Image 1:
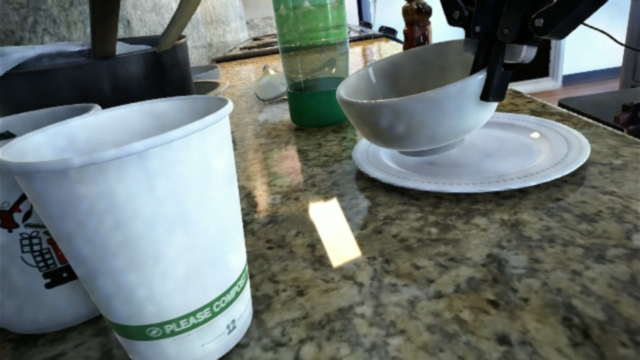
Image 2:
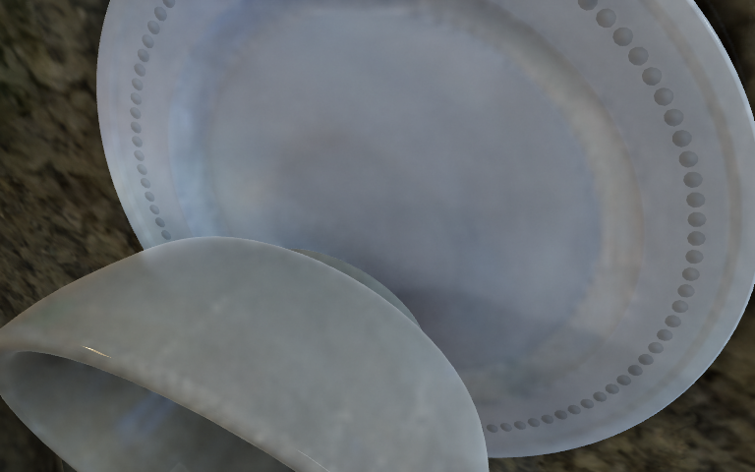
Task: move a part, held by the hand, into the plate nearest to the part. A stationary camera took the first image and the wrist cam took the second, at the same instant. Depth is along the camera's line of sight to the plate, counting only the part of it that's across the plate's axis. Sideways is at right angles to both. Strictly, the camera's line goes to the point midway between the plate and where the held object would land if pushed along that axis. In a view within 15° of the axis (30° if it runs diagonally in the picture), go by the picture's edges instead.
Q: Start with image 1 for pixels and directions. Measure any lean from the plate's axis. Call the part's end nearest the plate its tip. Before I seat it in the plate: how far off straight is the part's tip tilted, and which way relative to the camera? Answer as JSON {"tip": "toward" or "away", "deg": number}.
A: {"tip": "away", "deg": 6}
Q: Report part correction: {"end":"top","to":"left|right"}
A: {"end":"top","to":"right"}
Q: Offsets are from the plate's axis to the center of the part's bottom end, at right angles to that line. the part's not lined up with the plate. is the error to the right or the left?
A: to the left
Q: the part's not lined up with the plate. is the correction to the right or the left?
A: to the right
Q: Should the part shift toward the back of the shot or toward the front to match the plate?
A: Toward the back
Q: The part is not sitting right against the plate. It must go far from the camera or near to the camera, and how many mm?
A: Far from the camera, by 16.5 mm.
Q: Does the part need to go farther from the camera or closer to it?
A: Farther from the camera, by 16.5 mm.
